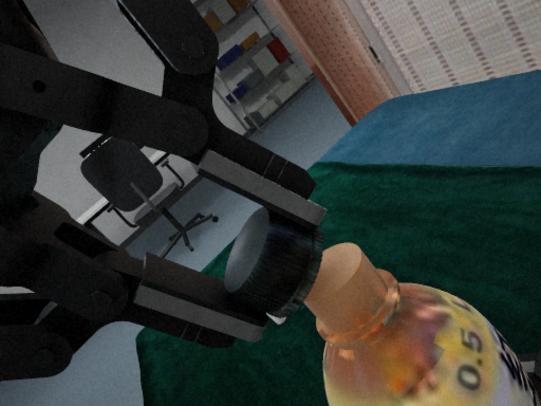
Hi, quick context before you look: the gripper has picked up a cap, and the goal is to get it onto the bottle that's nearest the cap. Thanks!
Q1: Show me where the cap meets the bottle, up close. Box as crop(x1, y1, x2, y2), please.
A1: crop(200, 190, 380, 370)
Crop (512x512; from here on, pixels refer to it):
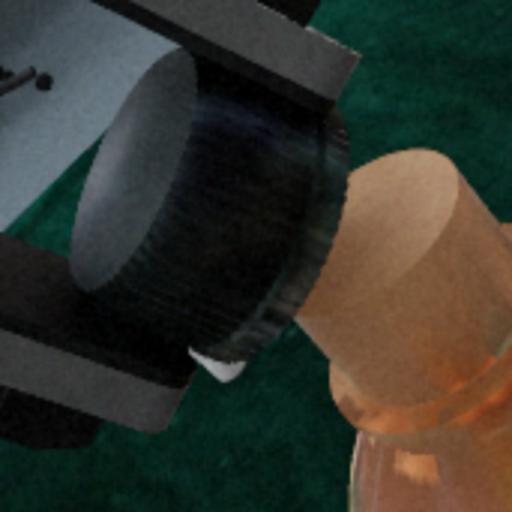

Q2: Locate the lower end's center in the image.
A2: (268, 226)

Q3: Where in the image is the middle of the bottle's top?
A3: (361, 228)

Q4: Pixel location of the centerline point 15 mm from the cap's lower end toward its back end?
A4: (147, 174)

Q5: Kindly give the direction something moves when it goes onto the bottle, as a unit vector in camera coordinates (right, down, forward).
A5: [0.61, 0.73, 0.31]

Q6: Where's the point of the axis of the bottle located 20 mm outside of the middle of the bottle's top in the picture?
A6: (256, 99)

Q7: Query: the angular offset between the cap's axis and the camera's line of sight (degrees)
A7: 65°

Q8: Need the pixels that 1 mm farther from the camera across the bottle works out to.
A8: 4.6

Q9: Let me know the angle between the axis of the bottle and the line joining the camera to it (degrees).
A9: 60°

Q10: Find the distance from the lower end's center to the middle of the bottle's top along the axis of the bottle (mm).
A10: 8.8 mm

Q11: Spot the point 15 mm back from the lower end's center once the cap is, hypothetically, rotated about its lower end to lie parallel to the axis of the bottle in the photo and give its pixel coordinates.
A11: (183, 127)

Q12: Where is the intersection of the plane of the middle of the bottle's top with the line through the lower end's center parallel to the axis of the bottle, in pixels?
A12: (315, 281)

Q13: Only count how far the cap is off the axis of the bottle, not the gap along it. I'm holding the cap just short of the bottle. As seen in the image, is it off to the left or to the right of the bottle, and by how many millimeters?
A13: To the left, 7.7 mm

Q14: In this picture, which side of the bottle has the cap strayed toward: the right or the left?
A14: It has strayed toward the left.

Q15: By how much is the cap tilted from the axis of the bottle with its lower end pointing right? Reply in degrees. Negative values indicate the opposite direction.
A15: 23

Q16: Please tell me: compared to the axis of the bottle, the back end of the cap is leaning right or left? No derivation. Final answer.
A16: Left

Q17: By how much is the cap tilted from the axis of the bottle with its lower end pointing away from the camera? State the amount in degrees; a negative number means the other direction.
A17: 1

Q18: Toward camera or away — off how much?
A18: 2.2 mm toward the camera.
